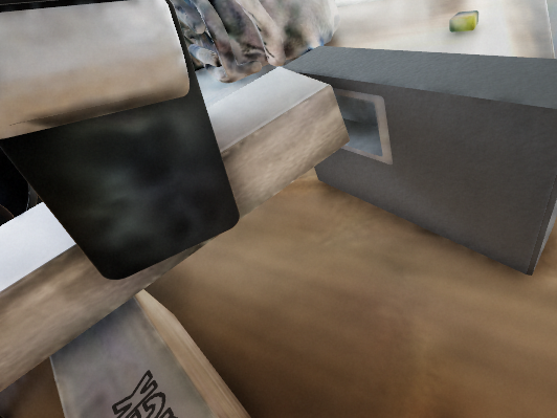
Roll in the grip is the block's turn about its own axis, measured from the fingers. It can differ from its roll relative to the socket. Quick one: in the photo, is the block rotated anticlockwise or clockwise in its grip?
It's rotated anticlockwise in its grip.

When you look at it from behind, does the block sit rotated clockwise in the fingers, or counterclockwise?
counterclockwise

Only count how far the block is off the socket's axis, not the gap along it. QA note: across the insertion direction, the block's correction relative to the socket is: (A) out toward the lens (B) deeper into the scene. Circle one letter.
B

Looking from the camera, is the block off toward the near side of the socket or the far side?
Near side

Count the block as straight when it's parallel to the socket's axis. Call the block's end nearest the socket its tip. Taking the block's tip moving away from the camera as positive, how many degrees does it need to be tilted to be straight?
13°

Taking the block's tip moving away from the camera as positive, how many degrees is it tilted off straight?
-13°

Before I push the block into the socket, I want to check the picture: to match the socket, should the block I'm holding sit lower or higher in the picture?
lower

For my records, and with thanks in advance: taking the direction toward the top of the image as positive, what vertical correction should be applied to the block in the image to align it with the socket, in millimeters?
-7.9 mm
